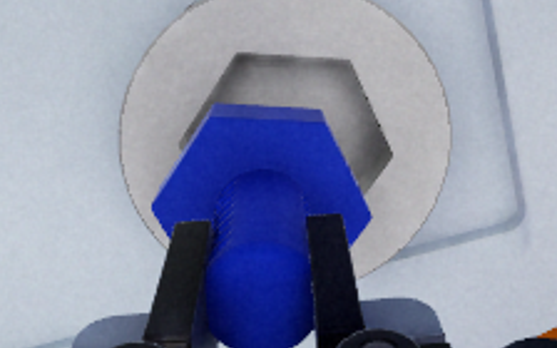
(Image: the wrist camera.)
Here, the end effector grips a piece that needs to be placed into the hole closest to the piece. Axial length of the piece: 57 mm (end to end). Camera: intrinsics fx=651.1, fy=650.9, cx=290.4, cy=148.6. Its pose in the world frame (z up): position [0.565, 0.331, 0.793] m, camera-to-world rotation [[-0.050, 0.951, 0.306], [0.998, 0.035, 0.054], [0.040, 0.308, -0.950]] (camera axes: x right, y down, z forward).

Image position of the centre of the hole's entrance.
[286, 150]
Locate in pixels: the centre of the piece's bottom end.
[262, 192]
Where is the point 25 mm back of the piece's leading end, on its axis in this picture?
[262, 233]
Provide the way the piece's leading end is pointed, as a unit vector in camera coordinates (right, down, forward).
[-0.04, -0.30, 0.95]
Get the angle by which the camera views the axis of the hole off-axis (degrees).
18°
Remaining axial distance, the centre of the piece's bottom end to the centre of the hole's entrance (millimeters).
11 mm
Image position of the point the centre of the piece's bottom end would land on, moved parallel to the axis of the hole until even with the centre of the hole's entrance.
[262, 176]
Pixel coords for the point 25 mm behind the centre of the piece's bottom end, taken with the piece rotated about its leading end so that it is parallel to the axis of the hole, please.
[262, 234]
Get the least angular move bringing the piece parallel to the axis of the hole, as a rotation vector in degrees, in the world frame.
[0, 1, 0]
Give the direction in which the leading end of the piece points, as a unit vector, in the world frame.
[0.01, 0.00, -1.00]
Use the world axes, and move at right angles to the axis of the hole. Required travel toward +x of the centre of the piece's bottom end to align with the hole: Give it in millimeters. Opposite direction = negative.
-8
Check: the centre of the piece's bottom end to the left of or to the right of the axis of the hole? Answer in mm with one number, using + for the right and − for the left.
-7
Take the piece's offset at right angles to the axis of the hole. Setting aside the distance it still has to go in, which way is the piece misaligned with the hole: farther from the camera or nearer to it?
Farther
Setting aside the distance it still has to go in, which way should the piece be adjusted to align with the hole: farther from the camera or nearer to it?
Nearer
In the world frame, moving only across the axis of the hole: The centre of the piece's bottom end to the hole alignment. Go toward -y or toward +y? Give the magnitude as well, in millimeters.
+y, 6 mm
